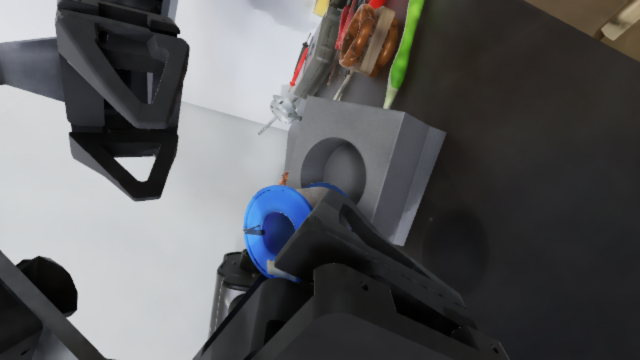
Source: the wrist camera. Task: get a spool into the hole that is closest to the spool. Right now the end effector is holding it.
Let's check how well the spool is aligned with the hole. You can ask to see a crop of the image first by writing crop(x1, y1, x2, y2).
crop(190, 70, 470, 350)
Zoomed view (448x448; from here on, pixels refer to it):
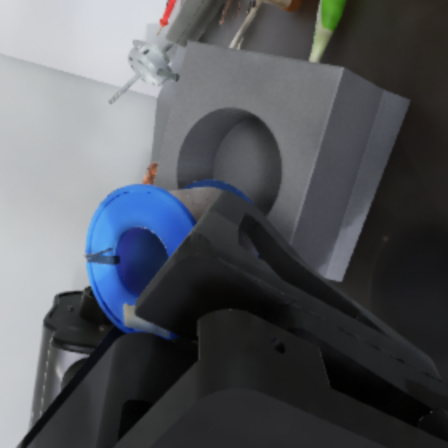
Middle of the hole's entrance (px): [225, 171]
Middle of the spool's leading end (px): [212, 240]
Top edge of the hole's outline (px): [221, 108]
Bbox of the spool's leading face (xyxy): [164, 179, 268, 301]
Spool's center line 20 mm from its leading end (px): [181, 250]
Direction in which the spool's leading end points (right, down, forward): [0.55, -0.05, 0.83]
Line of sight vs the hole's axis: 35°
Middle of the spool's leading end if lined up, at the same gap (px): [220, 171]
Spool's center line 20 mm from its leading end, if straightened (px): [178, 245]
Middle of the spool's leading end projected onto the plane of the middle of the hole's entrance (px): [217, 240]
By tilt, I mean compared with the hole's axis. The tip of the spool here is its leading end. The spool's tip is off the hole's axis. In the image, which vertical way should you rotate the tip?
Down
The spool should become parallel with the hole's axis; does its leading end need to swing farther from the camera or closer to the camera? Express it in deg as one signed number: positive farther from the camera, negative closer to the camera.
-3
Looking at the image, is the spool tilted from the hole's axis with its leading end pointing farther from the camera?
Yes
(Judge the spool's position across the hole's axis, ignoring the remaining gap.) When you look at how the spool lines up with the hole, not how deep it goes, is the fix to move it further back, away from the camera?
No
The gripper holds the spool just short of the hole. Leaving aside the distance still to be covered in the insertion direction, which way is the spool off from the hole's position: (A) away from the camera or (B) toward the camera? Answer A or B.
A
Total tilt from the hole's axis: 6°
